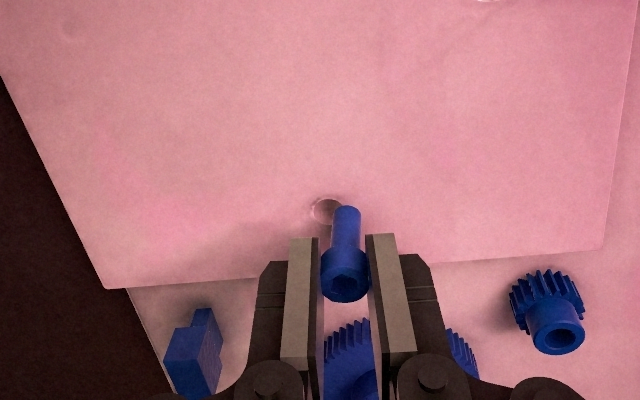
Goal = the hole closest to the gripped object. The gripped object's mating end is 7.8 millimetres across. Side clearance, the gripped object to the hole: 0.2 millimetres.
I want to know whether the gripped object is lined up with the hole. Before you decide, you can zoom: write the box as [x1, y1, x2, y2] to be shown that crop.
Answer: [300, 190, 420, 310]
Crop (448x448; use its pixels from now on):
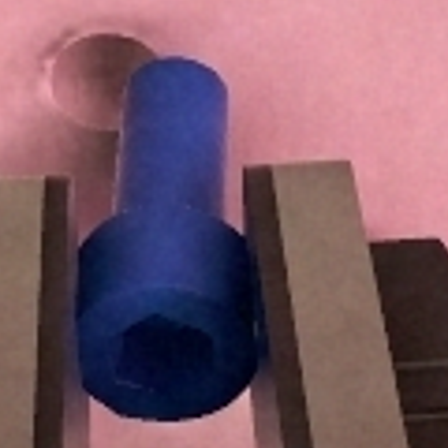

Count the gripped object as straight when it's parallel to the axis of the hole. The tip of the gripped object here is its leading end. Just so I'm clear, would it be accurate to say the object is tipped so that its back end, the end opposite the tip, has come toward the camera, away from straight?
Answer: No

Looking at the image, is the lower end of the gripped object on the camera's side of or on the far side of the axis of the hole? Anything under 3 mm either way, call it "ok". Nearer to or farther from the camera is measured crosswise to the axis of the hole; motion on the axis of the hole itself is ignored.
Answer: ok

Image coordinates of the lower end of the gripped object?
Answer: [176, 95]

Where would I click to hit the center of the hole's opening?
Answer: [108, 83]

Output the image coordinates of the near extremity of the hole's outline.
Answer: [110, 36]

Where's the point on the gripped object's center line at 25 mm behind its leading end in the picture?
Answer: [163, 338]

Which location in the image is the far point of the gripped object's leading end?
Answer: [173, 136]

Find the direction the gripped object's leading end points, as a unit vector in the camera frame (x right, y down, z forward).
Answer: [0.07, -0.60, 0.80]

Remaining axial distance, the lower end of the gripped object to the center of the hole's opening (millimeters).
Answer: 1.4 mm

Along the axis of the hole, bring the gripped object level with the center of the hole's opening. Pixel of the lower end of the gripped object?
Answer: [176, 84]
